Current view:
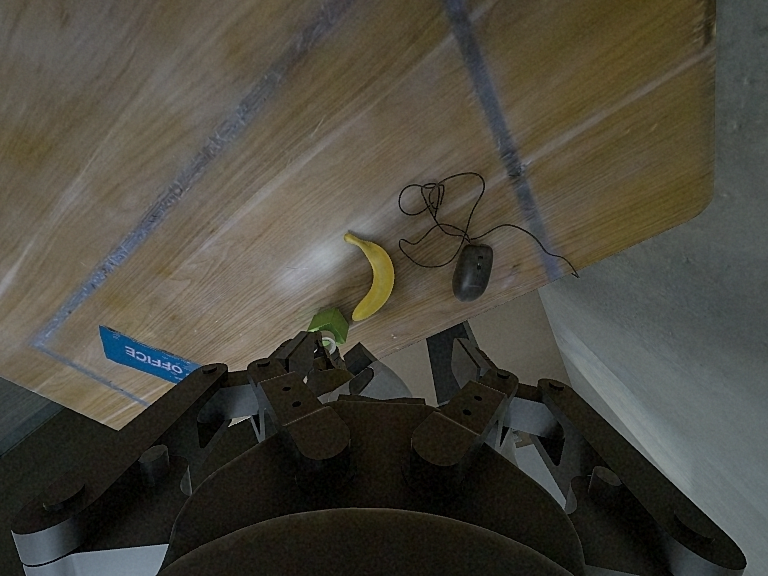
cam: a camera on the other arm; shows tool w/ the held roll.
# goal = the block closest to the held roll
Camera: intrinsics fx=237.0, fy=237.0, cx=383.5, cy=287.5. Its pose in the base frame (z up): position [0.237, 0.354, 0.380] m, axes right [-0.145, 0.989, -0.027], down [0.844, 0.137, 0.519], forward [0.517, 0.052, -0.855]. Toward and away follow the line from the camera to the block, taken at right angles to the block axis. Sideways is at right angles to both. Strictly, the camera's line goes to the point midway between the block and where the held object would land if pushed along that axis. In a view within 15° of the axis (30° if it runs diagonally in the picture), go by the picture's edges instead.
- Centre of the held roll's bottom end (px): (324, 339)
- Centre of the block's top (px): (326, 337)
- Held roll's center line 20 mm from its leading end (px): (324, 346)
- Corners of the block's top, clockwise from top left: (305, 331), (330, 322), (345, 343), (321, 351)
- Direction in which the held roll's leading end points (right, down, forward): [-0.27, -0.36, 0.89]
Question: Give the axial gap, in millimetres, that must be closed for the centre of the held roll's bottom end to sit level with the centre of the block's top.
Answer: Unclear at this size: probably 0 to 45 mm. A closer look would settle it.
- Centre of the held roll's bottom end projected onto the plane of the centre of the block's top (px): (325, 335)
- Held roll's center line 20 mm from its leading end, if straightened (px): (321, 347)
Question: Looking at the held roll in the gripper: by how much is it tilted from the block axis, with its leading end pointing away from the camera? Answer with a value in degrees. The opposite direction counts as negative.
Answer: 15
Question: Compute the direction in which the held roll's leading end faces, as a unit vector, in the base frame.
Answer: [0.20, -0.27, -0.94]
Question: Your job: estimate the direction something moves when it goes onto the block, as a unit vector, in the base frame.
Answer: [0.00, 0.00, -1.00]
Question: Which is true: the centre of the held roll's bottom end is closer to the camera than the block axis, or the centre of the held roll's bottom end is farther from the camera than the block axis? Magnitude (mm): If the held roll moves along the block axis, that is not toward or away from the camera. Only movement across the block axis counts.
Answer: Unclear from this view: somewhere between 11.0 mm closer and 0.0 mm. I'd look again from closer, or from another side.
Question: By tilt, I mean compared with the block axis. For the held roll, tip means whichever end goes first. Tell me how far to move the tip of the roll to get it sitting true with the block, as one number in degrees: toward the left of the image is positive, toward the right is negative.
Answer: -13°
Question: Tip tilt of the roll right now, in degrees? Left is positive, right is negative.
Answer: +13°
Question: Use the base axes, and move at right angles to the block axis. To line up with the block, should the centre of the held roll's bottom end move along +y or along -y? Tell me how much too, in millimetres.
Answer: +y, 1.3 mm
